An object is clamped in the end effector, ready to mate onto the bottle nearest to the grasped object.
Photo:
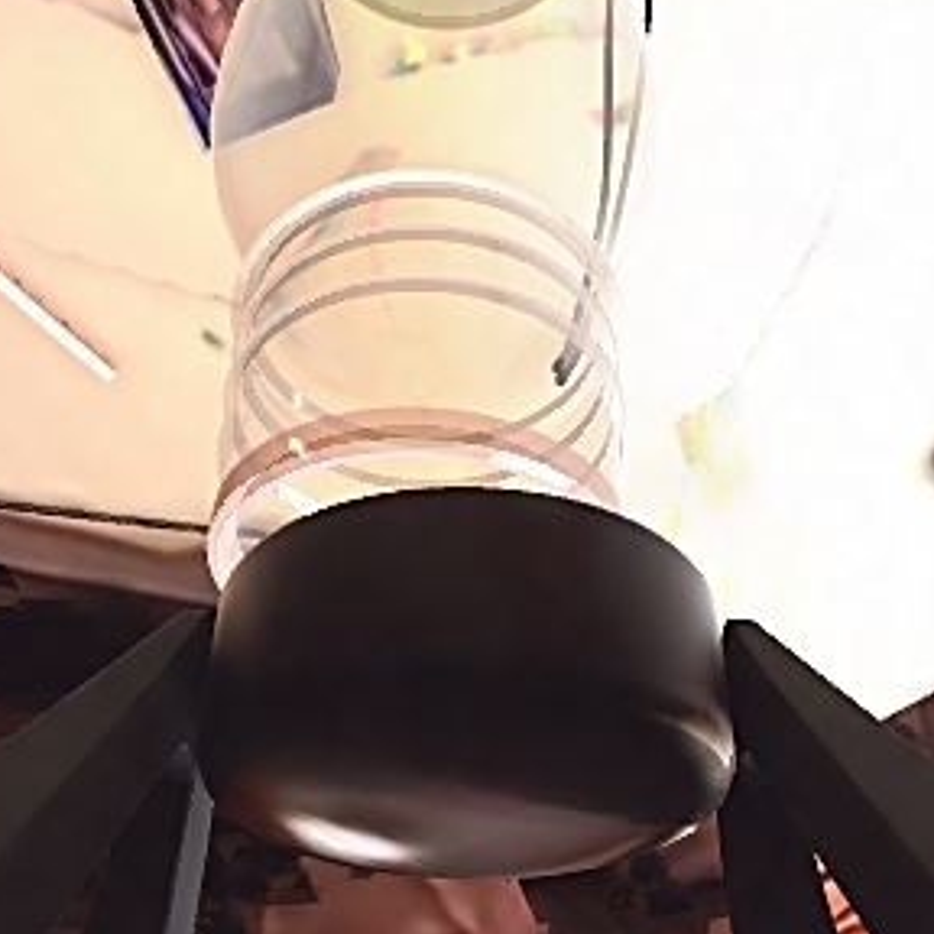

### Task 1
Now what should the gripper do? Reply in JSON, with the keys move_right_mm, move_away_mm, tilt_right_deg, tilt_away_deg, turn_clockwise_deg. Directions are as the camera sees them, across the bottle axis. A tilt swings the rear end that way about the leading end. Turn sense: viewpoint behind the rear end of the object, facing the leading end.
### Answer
{"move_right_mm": -5.6, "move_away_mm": -2.6, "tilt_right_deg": 1, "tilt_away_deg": 0, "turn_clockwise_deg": 0}
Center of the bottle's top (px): (417, 578)
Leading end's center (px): (467, 633)
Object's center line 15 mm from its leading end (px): (465, 759)
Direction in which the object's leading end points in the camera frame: [0.01, -0.73, 0.69]
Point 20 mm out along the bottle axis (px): (411, 745)
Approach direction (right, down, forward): [0.00, -0.72, 0.69]
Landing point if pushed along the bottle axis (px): (468, 592)
